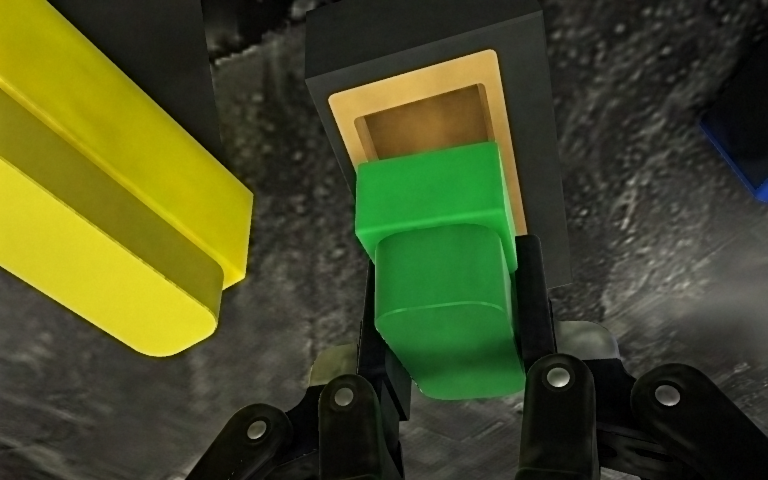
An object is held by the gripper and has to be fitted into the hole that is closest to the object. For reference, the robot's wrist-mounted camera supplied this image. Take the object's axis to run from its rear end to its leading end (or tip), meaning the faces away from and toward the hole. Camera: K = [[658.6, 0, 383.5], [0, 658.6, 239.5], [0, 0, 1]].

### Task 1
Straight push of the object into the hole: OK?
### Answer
Not yet. Tilt the object's rear end 7.9° right and 14.8° towards the camera, pivoting on its leading end. Then push it straight in.
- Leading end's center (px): [451, 226]
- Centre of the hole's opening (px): [444, 199]
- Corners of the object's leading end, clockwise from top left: [355, 163], [496, 139], [524, 274], [419, 287]
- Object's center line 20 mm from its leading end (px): [455, 297]
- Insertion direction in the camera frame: [-0.08, -0.68, 0.73]
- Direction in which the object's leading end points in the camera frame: [0.00, -0.86, 0.52]
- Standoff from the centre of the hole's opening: 11 mm
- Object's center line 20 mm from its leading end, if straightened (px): [464, 283]
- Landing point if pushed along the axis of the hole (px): [445, 199]
